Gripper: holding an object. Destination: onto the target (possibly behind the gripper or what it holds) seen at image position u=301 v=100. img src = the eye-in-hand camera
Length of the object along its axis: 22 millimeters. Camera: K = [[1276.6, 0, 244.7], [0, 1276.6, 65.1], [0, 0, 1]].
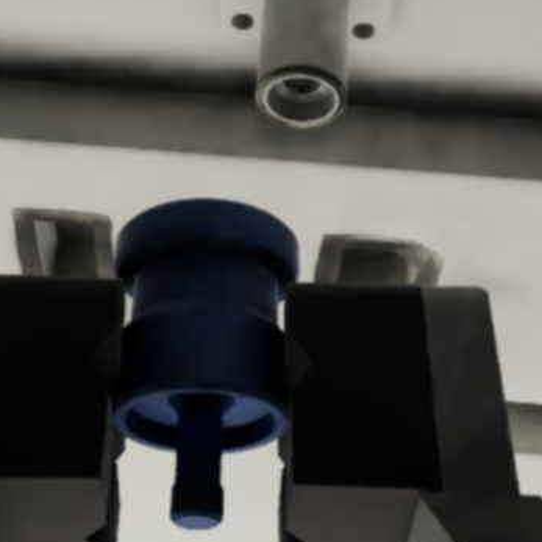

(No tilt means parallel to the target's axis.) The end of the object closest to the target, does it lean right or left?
It leans left.

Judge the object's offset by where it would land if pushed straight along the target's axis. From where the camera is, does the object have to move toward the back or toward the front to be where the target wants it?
back

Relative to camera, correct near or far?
Far

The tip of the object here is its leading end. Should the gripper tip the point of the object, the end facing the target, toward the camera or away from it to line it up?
Away from it

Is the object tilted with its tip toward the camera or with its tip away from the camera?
It's tilted 3.7° with its tip toward the camera.

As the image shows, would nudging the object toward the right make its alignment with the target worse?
No
